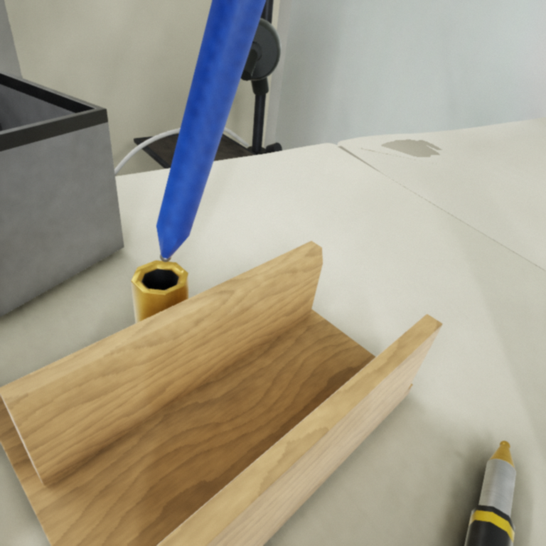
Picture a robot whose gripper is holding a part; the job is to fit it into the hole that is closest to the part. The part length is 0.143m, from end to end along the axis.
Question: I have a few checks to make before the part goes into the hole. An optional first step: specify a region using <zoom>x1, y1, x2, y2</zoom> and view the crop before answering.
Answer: <zoom>60, 160, 230, 330</zoom>
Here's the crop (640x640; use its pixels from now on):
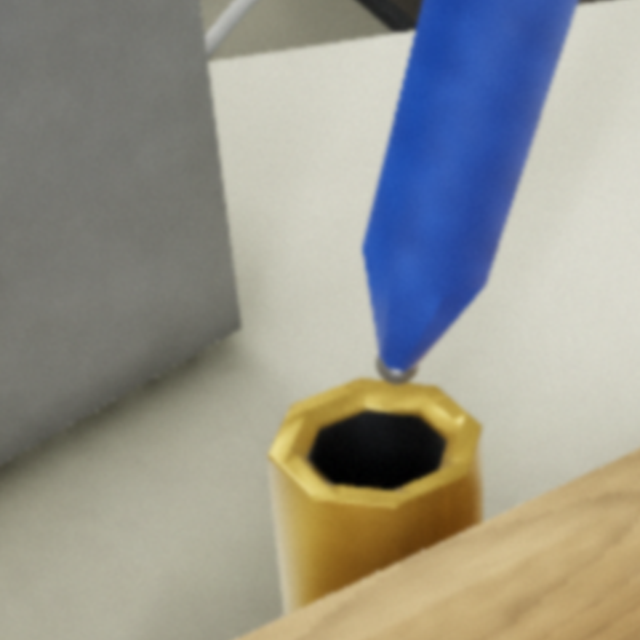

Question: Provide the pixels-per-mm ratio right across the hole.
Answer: 12.0

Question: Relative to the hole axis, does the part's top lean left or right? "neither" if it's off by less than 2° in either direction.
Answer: right

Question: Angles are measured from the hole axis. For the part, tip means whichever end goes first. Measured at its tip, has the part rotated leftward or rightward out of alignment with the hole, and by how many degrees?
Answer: Leftward, 13°

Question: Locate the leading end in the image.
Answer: [393, 378]

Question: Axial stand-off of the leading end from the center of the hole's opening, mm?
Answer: 3.9 mm

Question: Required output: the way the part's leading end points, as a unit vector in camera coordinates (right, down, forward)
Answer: [-0.37, 0.66, 0.65]

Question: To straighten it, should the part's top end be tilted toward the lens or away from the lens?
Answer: Away from the lens, 10 degrees.

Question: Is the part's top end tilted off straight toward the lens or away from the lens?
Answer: Toward the lens, 10 degrees.

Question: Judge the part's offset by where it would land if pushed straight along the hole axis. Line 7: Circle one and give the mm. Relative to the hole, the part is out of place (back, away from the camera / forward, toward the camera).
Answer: Back, away from the camera, 3.3 mm

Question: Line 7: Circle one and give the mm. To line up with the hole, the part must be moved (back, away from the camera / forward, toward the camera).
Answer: Forward, toward the camera, 3.3 mm

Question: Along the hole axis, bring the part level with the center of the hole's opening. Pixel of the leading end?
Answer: [394, 414]

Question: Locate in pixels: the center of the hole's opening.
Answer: [377, 438]
